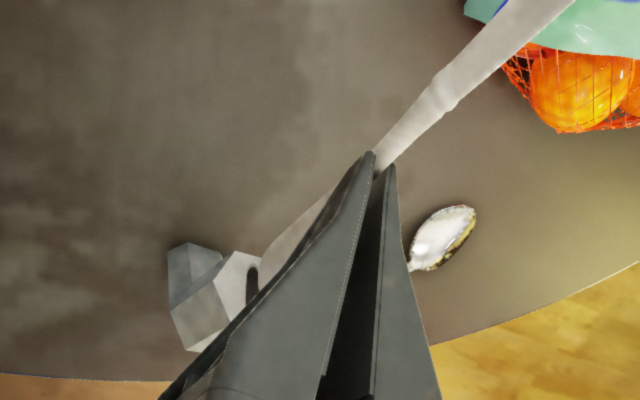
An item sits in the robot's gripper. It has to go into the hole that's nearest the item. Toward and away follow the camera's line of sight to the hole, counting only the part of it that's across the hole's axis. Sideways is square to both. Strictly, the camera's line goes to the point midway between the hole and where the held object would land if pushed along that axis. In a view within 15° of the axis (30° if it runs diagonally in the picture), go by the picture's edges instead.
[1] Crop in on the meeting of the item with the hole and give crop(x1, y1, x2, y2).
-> crop(190, 240, 310, 360)
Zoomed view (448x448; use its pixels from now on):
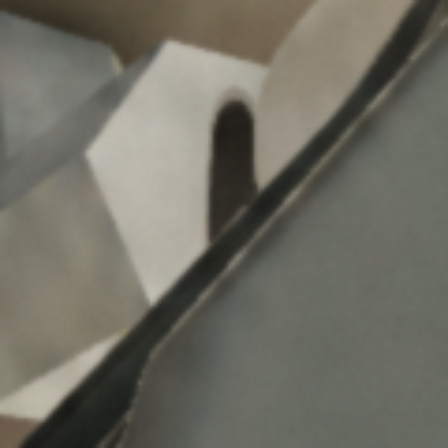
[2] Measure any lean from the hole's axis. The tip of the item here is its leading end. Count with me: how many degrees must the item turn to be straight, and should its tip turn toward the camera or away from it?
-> 1.8 degrees, toward the camera.
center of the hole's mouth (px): (233, 187)
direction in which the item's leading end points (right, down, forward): [-0.49, 0.54, 0.69]
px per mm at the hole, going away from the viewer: 7.2
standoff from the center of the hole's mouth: 14.0 mm
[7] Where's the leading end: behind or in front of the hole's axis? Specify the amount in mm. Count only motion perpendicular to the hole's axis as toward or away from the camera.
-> in front, 4.7 mm
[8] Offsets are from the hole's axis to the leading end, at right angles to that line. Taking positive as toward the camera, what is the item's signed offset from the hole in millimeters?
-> +4.7 mm
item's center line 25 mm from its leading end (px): (367, 46)
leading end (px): (263, 155)
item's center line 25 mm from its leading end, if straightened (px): (392, 72)
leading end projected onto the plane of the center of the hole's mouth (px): (199, 196)
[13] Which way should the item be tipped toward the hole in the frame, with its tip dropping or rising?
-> rising
